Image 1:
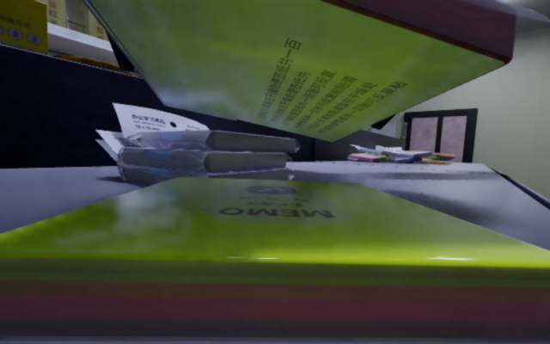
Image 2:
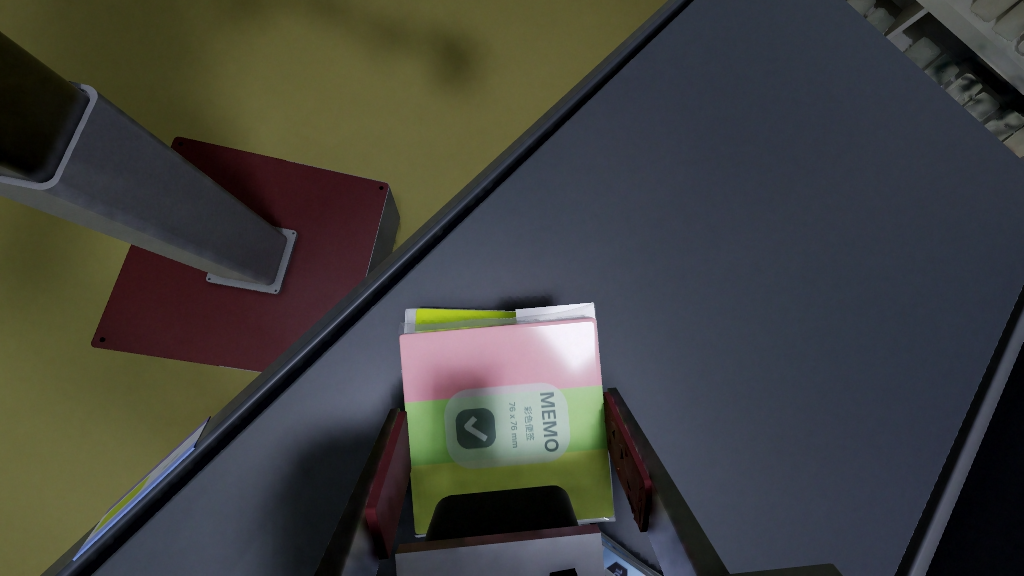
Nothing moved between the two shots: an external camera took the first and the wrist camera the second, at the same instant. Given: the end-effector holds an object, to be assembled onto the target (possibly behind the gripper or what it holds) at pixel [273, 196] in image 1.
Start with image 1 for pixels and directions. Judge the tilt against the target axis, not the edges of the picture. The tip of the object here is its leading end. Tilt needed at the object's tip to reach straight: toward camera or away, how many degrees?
Away, 10.3°
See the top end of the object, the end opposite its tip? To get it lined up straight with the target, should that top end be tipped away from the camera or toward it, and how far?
Toward the camera, 10.3 degrees.
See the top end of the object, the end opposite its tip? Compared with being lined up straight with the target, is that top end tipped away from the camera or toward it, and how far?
Away from the camera, 10.3 degrees.
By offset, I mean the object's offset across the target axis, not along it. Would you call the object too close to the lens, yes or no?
No
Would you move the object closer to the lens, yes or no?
Yes
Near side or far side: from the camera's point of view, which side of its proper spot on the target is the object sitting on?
Far side
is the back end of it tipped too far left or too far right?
right
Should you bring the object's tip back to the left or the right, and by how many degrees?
The right, 9.1°
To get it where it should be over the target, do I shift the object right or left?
right
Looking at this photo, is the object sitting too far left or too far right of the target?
It's sitting too far left.
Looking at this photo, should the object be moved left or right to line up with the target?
It should be moved right.
